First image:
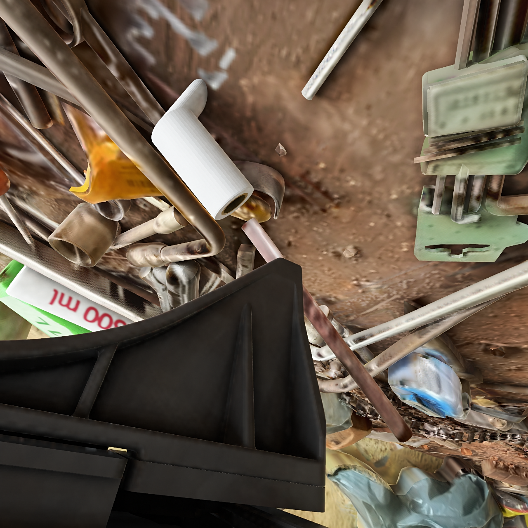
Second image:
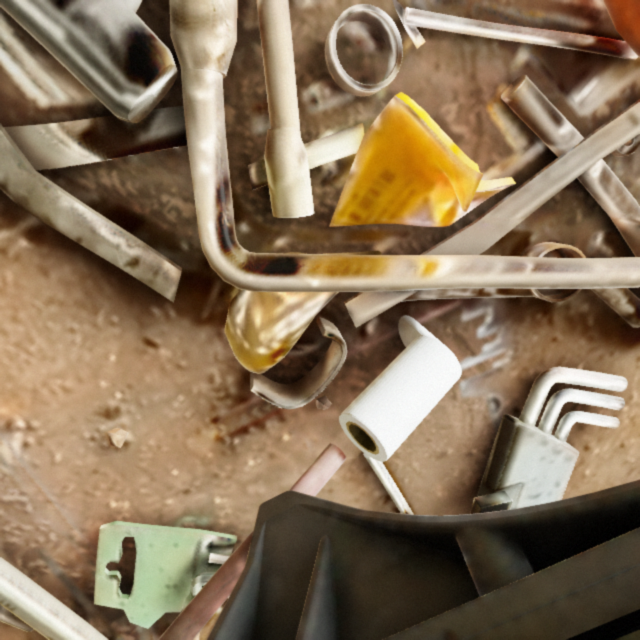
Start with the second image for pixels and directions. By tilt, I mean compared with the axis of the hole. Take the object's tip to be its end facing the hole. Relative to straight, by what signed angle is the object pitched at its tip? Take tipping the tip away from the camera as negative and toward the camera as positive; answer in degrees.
-3°
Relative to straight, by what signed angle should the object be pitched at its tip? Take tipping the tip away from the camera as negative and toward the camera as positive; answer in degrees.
+3°
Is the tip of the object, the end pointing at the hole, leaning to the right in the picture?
No
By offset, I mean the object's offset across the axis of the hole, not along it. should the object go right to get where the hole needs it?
yes
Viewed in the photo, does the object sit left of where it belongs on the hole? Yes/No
Yes
